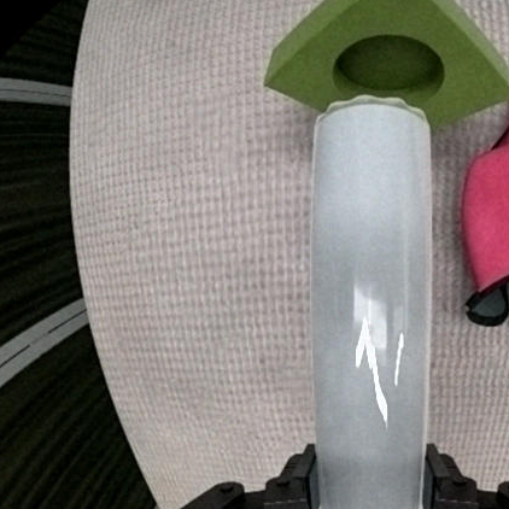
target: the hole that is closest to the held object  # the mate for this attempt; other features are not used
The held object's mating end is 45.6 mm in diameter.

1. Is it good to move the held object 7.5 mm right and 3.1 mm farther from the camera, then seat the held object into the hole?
Not yet. Swing the held object's rear end 14° closer to the camera, pivoting on its leading end. Then make that move, and push it straight in.
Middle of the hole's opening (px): (388, 75)
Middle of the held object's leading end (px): (372, 123)
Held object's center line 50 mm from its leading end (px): (371, 235)
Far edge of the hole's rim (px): (388, 110)
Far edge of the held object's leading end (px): (374, 145)
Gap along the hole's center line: 37.1 mm
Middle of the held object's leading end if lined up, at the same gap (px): (390, 127)
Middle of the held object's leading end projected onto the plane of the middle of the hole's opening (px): (372, 71)
